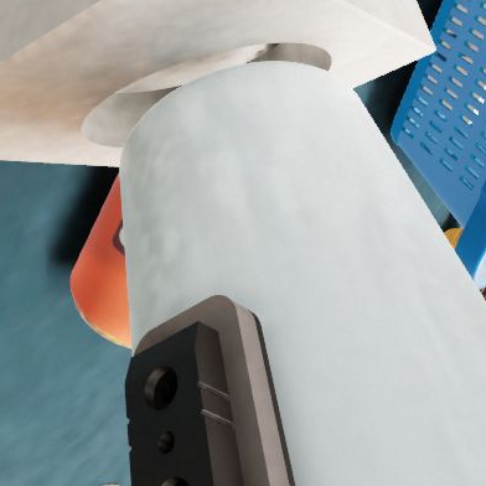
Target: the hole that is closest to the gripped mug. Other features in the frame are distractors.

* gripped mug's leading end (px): (241, 146)
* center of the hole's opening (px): (207, 101)
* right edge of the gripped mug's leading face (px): (360, 110)
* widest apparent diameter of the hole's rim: 260 px
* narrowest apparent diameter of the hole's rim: 76 px
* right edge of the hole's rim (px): (331, 63)
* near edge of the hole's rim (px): (193, 59)
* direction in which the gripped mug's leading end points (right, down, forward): [-0.19, -0.71, 0.68]
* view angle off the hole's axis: 73°
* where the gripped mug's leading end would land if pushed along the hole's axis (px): (225, 95)
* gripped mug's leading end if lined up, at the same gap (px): (223, 152)
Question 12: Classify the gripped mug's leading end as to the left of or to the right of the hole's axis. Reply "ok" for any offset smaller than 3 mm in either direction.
right
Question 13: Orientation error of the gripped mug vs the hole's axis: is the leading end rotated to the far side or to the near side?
far side
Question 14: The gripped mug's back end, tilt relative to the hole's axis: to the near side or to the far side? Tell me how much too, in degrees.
24° to the near side
